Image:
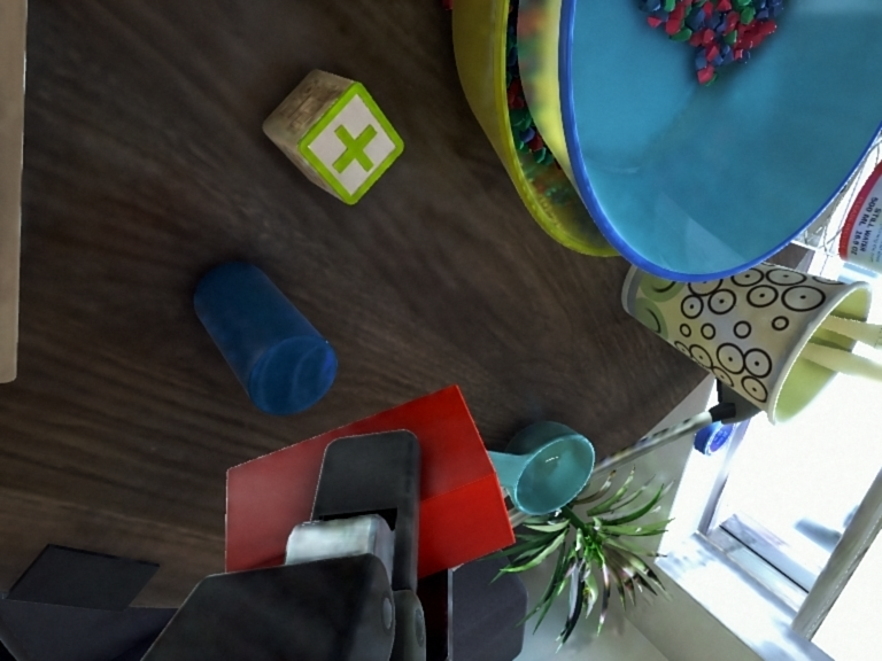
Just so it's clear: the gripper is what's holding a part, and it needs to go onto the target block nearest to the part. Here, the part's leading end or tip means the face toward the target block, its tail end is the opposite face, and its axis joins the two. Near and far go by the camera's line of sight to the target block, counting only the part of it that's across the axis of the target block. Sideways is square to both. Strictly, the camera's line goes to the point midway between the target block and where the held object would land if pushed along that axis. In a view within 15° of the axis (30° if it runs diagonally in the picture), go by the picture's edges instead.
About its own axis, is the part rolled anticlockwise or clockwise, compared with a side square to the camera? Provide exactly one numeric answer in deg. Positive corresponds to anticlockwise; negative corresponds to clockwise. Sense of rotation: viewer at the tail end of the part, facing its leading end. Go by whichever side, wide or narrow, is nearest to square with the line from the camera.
10

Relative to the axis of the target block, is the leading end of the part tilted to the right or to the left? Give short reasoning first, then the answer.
Leading end at [361, 460]
10 mm back along its center line: [367, 490]
If it were straight, that would be at [380, 484]
The difference has a component of 13.3 px to the left
At about 4.12 px/mm, that's 13.3 / 4.12 = 3.2 mm
Its tail end leans asin(3.2 / 10) = 19° that way, so its leading end points to the right
=> Right

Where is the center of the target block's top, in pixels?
[295, 376]

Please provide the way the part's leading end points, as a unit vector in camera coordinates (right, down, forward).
[-0.27, -0.57, 0.78]

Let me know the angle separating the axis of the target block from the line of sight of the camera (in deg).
40

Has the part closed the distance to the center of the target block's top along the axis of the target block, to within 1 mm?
No

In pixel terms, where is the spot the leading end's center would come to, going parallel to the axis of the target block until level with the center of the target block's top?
[295, 376]
